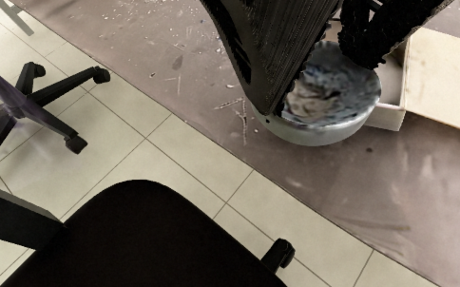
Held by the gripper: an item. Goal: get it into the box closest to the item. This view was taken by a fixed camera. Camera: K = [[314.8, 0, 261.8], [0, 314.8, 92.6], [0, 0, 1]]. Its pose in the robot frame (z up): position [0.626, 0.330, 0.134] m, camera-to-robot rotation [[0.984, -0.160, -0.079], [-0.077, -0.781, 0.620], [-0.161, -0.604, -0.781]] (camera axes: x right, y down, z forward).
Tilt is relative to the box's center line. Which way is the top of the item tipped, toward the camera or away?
away

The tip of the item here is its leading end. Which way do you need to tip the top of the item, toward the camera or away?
toward

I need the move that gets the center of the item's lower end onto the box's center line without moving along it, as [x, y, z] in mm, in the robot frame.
[24.2, 26.2, 0.0]

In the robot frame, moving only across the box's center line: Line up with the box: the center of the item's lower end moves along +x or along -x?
+x

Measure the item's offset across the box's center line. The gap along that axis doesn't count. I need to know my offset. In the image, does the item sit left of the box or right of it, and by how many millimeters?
Left of it, 18 mm

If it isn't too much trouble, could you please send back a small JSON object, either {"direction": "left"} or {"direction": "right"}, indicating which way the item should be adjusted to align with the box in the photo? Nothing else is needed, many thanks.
{"direction": "right"}

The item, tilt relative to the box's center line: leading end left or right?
left

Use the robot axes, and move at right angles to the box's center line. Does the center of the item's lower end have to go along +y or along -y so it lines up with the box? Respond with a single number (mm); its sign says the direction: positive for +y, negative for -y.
26

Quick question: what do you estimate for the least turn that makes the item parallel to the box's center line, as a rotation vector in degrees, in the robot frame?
[5, -10, 0]

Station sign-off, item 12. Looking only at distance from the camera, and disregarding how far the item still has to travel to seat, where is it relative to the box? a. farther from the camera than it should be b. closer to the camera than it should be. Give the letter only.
b

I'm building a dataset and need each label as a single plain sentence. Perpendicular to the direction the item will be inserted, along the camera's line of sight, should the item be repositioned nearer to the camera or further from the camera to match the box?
It should be repositioned further from the camera.
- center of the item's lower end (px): (308, 101)
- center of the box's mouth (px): (350, 55)
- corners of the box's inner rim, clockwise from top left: (310, 16), (412, 26), (404, 107), (284, 87)
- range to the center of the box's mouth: 15.7 cm
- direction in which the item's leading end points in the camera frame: [0.00, 0.69, 0.73]
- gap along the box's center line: 5 mm
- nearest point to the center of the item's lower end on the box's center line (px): (351, 48)
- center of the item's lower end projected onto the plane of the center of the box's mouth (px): (309, 107)
